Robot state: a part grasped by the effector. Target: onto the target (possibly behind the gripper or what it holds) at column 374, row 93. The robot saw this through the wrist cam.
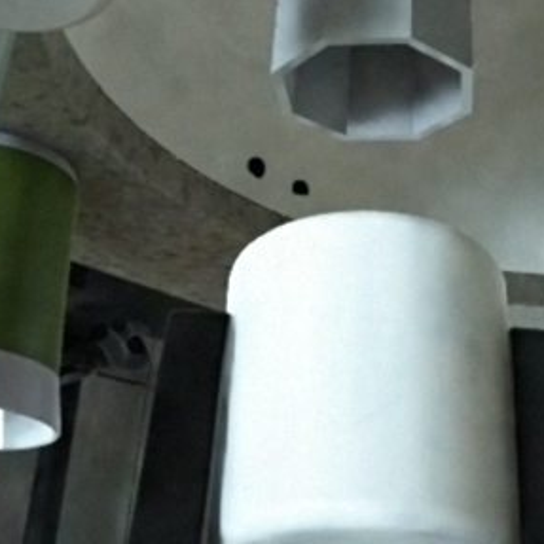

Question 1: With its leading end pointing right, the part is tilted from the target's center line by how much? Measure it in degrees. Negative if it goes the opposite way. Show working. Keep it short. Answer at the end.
Leading end at x=367, y=276
30 mm back along its center line: x=362, y=526
If it were straight, that would be at x=359, y=534
The difference has a component of 2.3 px right
At about 9.17 px/mm, that's 2.3 / 9.17 = 0.3 mm
Its rear end leans asin(0.3 / 30) = 1° that way, so its leading end points left
Answer: -1
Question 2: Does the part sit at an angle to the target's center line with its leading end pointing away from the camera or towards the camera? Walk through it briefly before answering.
If it were straight, the part would be seen about 69° from end-on
It's seen about 62° from end-on
Its rear end leans 69 - 62 = 7° towards the camera, so its leading end points away from the camera
Answer: Away
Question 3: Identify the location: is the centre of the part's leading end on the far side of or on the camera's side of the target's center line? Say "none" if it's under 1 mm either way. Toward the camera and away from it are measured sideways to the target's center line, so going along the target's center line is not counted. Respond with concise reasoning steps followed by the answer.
Leading end at x=367, y=276, target at x=374, y=93
Gap along the axis ≈ 25.2 mm
Pushed straight on, it lands at x=372, y=104
Its miss has a component of 11.4 px away from the camera
Scale that way ≈ 3.69 px/mm
Offset = 11.4 / 3.69 = 3.1 mm
Answer: Far side
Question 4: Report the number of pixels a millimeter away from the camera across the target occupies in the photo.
3.8
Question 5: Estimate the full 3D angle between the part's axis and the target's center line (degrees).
8°
